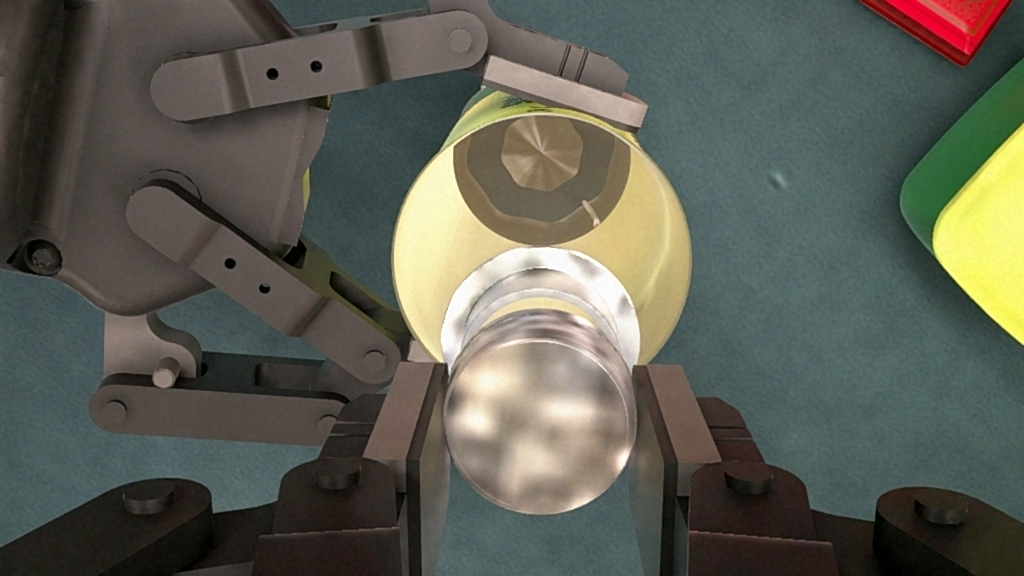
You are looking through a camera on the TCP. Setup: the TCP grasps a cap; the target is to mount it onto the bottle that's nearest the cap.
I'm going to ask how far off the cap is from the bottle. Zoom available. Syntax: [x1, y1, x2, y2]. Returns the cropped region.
[360, 210, 680, 530]
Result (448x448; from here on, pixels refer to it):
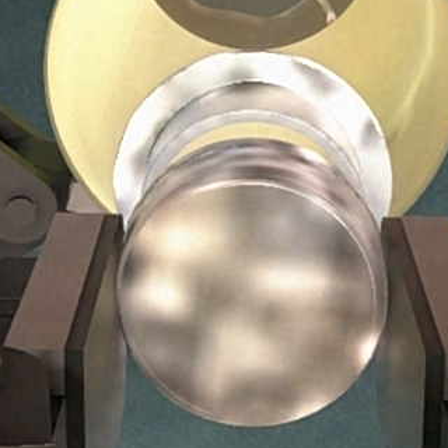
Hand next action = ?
Swing the cap's tail end 4.4° away from the camera, pivoting on its leading end. Move the cap 4 mm toward the camera. Then slide it straight on.
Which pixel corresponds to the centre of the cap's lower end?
(252, 264)
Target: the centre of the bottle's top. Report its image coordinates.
(252, 219)
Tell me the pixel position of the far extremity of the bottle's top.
(254, 325)
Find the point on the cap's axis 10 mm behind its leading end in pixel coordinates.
(251, 294)
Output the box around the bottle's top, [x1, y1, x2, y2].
[139, 108, 367, 324]
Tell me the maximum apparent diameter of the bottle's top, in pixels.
229
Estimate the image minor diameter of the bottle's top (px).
214
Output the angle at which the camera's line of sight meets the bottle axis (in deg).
20.3
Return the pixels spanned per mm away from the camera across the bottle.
8.7
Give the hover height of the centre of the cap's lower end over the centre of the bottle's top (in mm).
4
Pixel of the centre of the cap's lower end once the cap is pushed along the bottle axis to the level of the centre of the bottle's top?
(251, 252)
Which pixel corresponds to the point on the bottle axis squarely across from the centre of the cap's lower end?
(253, 230)
